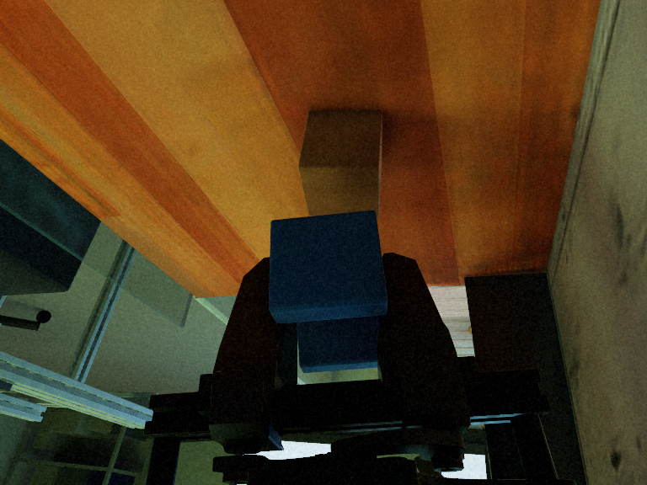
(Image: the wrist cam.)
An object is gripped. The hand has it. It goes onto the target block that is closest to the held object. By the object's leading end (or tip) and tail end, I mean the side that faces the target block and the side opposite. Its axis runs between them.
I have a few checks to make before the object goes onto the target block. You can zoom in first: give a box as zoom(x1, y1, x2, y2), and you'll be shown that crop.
zoom(200, 90, 460, 350)
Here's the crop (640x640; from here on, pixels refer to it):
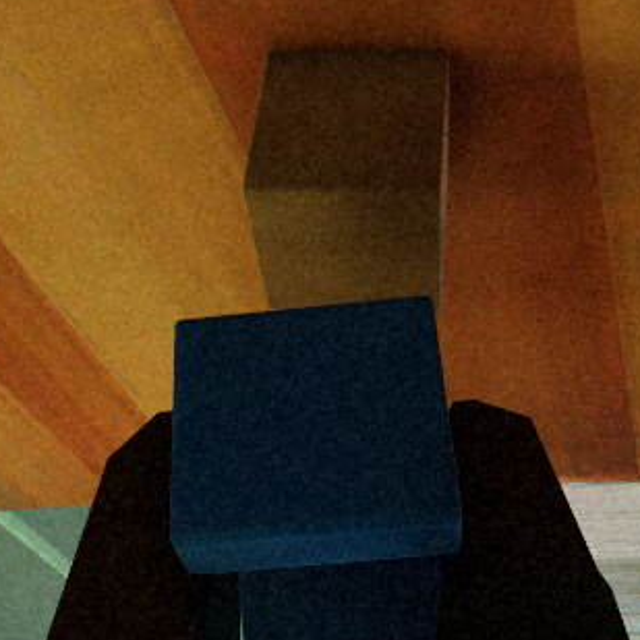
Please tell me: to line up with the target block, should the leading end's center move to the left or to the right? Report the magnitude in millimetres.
right, 0.3 mm
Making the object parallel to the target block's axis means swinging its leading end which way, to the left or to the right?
right
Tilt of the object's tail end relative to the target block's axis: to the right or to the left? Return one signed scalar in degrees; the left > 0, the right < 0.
-9.0
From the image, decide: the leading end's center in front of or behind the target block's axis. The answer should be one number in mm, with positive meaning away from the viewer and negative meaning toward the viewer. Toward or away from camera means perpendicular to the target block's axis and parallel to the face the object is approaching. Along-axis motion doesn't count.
-0.8
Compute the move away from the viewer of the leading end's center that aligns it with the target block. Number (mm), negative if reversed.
0.8
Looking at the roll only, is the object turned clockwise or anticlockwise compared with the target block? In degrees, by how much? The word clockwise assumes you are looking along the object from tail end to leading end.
0.0 degrees
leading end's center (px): (325, 428)
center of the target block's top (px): (347, 255)
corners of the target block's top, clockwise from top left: (238, 187), (443, 189), (443, 315), (266, 310)
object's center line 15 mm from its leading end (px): (331, 529)
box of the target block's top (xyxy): [238, 187, 443, 315]
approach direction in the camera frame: [0.11, -0.84, 0.54]
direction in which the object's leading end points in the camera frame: [-0.05, -0.85, 0.53]
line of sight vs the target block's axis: 50.9 degrees
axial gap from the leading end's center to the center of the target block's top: 31.3 mm
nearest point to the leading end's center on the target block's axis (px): (327, 431)
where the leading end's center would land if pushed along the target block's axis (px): (345, 252)
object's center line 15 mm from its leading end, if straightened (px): (313, 528)
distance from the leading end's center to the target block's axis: 0.8 mm
